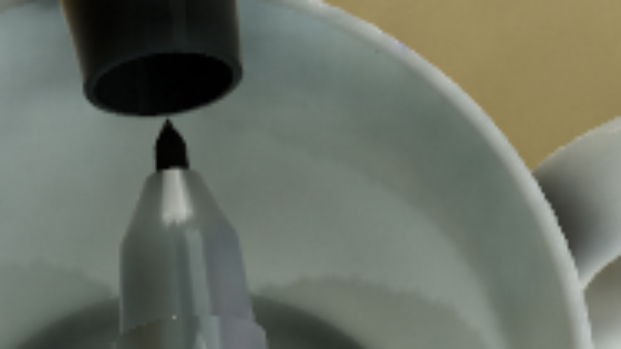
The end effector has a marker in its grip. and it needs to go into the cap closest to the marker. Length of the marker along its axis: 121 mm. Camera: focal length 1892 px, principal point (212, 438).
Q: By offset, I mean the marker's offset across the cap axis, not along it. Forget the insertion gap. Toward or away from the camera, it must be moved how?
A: Toward the camera
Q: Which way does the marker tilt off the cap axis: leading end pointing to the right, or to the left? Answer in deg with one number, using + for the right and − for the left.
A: +1
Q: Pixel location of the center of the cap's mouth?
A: (163, 83)
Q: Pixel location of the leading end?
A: (167, 117)
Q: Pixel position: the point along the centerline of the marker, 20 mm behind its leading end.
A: (185, 303)
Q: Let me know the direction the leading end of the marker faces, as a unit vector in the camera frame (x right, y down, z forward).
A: [-0.09, -0.95, 0.28]
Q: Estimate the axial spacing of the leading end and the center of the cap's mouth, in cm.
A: 0.29 cm
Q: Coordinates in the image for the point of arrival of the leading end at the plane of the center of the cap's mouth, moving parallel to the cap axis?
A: (164, 90)
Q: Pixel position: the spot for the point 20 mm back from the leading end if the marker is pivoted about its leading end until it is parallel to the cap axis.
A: (188, 304)
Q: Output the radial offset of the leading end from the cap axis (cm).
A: 0.16 cm
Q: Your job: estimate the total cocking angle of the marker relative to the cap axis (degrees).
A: 2°
